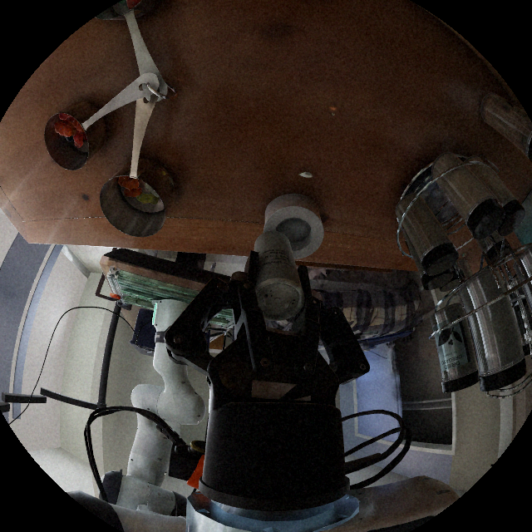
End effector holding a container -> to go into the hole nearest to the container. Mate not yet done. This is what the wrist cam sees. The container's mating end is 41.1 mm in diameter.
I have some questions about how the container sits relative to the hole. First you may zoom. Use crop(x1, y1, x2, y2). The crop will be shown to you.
crop(190, 190, 340, 340)
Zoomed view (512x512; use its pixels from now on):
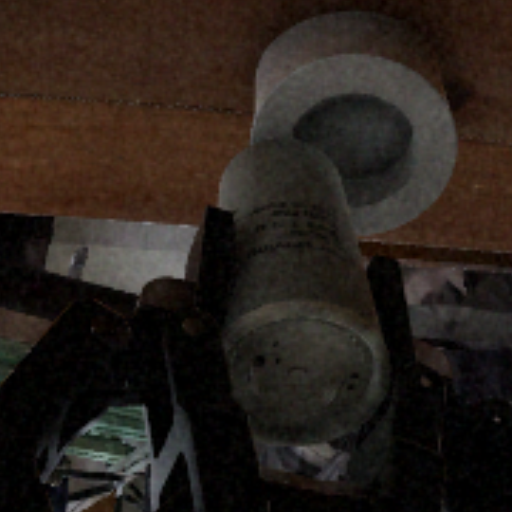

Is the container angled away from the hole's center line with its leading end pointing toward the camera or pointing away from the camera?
away

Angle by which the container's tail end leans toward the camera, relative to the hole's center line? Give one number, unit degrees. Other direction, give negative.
7
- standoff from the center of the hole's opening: 4.6 mm
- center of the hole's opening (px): (353,152)
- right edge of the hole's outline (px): (418,155)
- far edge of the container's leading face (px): (280,245)
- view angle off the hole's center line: 30°
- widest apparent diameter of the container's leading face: 122 px
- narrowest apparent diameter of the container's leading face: 109 px
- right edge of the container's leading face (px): (341,192)
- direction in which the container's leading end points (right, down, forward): [-0.02, -0.52, 0.85]
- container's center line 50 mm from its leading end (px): (289,273)

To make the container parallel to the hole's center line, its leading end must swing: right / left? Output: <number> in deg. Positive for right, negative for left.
6

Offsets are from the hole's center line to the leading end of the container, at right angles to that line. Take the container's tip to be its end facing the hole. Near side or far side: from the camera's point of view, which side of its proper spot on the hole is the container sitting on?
Far side

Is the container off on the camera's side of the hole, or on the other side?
the other side
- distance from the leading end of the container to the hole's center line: 27.6 mm
